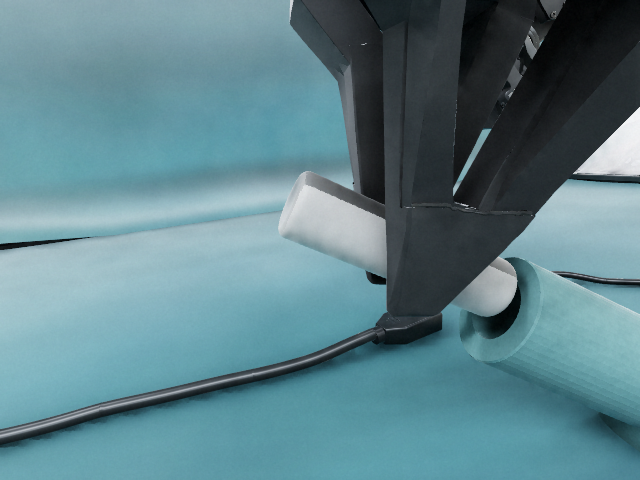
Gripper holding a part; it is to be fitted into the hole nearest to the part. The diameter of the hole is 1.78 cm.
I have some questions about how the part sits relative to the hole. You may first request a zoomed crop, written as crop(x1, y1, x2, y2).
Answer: crop(260, 120, 600, 460)
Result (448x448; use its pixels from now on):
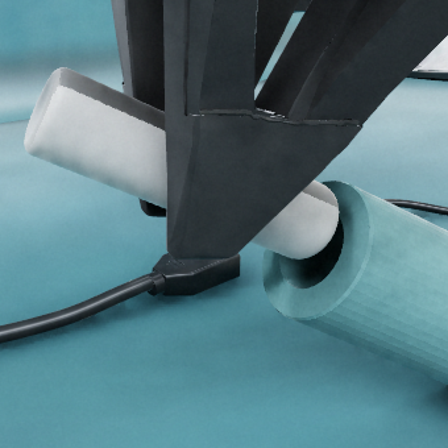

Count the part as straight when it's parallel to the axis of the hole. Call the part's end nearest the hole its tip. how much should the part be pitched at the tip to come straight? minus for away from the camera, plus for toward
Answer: +6°

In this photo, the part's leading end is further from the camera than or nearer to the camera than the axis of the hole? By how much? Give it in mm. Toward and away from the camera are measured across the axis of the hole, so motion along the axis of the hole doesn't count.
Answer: nearer, 1.0 mm

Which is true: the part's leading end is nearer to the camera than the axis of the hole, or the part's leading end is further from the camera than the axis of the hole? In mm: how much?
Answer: nearer, 1.0 mm

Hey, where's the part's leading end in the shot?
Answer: [309, 222]

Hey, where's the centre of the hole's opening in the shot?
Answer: [309, 246]

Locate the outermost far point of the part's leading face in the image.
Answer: [284, 212]

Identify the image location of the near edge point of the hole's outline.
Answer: [337, 260]

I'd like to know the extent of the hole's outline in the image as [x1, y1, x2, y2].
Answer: [279, 206, 343, 288]

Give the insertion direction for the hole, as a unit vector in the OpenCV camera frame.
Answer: [0.90, 0.40, 0.15]

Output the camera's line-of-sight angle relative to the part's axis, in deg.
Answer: 49°

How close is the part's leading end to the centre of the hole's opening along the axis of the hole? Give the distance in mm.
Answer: 2.9 mm

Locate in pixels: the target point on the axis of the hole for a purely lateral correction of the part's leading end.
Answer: [297, 241]

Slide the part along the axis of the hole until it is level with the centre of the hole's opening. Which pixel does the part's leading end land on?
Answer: [321, 228]
